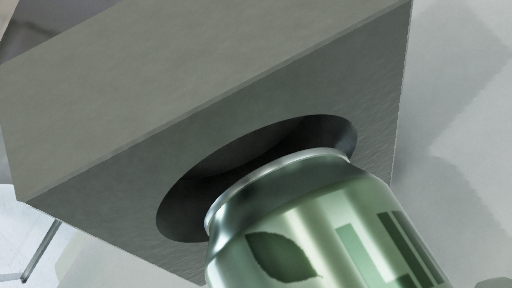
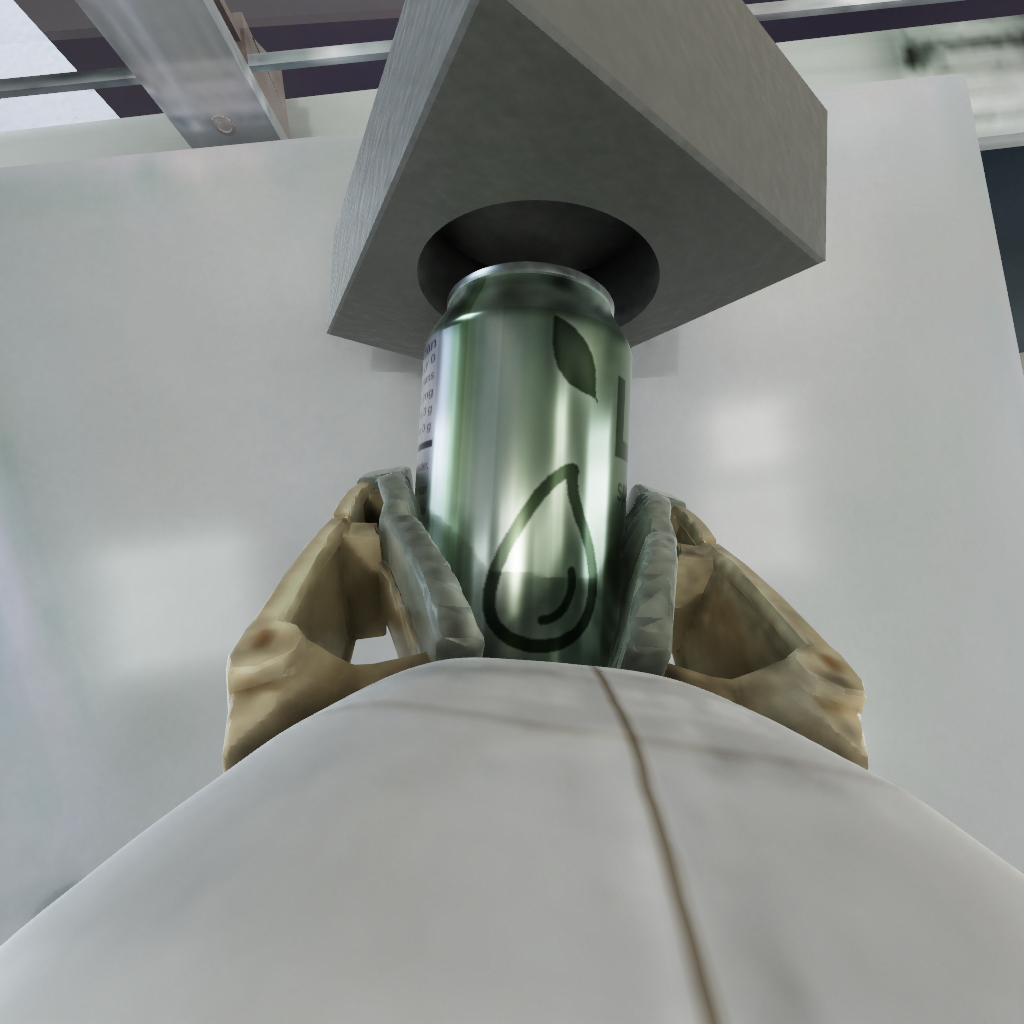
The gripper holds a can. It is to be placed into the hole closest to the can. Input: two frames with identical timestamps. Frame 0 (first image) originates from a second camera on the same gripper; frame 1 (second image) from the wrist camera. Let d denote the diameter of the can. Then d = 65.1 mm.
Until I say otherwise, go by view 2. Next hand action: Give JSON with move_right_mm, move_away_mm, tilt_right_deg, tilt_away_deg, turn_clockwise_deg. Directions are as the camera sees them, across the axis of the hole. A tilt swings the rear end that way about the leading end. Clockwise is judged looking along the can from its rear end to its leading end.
{"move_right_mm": 1.6, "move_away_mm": -8.2, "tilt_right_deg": 0, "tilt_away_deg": 0, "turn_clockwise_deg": 0}
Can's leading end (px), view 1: [277, 194]
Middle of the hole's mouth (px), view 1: [261, 186]
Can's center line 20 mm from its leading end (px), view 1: [304, 246]
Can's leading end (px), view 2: [530, 313]
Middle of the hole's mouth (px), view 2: [536, 292]
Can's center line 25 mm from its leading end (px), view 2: [526, 389]
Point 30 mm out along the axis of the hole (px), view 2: [531, 389]
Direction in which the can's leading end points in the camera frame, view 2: [0.05, -1.00, 0.05]
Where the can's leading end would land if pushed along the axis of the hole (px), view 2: [530, 306]
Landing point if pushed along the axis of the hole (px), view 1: [274, 189]

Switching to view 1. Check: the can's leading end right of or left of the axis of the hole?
Right

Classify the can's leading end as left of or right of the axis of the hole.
Right

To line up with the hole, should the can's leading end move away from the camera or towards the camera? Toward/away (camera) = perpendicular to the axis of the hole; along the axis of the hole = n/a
Towards
